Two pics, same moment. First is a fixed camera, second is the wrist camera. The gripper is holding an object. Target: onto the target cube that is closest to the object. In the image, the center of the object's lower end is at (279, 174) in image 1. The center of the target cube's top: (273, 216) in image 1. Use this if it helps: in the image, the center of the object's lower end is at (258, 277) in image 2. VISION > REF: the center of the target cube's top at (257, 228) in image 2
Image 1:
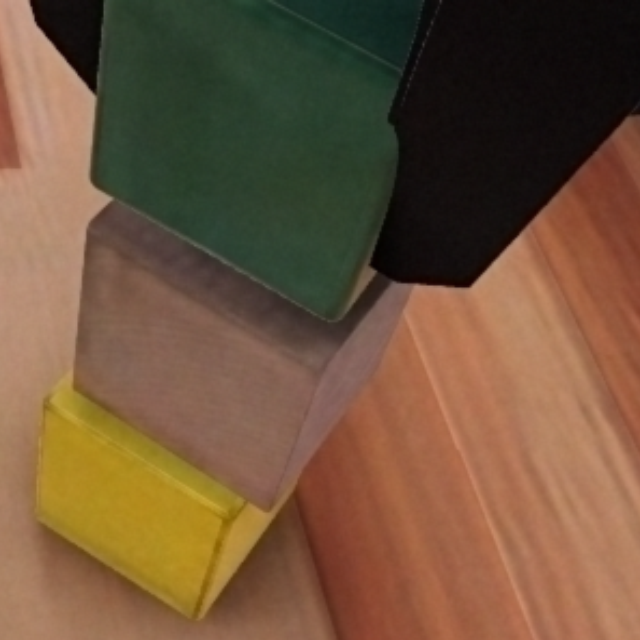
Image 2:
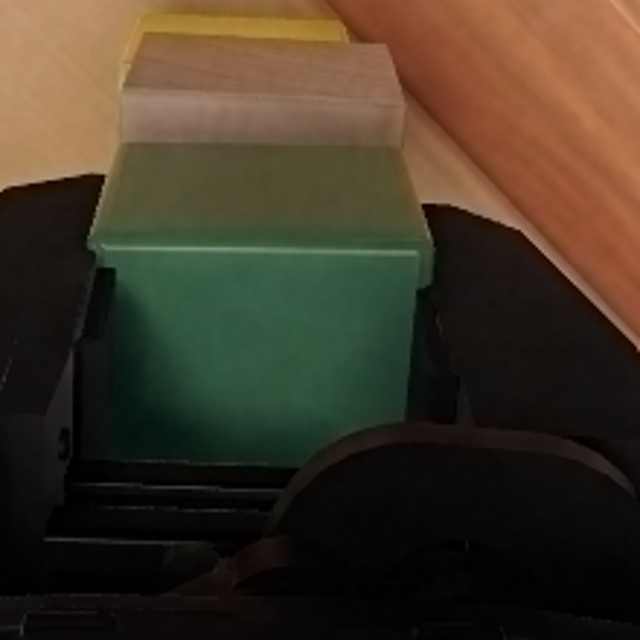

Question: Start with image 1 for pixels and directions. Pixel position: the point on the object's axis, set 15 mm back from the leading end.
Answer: (312, 53)
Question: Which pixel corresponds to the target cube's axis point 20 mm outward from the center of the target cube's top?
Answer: (314, 66)
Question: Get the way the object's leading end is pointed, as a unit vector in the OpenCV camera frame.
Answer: [-0.16, 0.52, 0.84]
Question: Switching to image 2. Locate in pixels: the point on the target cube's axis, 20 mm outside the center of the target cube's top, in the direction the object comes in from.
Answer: (255, 297)
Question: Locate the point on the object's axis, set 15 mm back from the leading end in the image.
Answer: (258, 337)
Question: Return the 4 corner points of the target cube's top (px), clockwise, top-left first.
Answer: (118, 87), (408, 103), (388, 361), (111, 348)
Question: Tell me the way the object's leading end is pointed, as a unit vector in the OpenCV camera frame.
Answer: [-0.05, -0.30, 0.95]
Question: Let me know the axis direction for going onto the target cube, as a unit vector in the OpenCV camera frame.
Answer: [-0.04, -0.29, 0.96]
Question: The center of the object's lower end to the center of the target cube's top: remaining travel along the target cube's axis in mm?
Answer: 8.2 mm
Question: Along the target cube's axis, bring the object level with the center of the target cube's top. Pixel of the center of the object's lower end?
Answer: (259, 250)
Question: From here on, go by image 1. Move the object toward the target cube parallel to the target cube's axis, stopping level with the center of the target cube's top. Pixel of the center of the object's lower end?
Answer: (264, 230)
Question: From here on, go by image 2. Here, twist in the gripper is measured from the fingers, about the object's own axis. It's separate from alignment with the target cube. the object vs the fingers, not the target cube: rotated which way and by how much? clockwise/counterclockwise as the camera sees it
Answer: counterclockwise, 2°
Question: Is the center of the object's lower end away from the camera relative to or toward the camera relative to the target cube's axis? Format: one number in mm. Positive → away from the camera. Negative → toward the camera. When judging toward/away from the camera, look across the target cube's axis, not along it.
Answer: +2.5
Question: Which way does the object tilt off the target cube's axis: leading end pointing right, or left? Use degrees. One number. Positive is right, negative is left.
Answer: -1
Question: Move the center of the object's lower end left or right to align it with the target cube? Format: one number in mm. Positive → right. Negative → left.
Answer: -0.2
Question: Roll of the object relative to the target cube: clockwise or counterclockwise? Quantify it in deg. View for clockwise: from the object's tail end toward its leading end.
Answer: 2° counterclockwise
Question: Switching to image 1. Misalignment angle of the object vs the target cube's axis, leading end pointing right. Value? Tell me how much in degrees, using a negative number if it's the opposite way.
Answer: 0
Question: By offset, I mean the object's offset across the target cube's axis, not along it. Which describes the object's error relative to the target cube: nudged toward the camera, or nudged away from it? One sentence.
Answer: It's nudged toward the camera.
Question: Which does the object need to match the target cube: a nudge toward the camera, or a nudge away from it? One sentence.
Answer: It needs a nudge away from the camera.
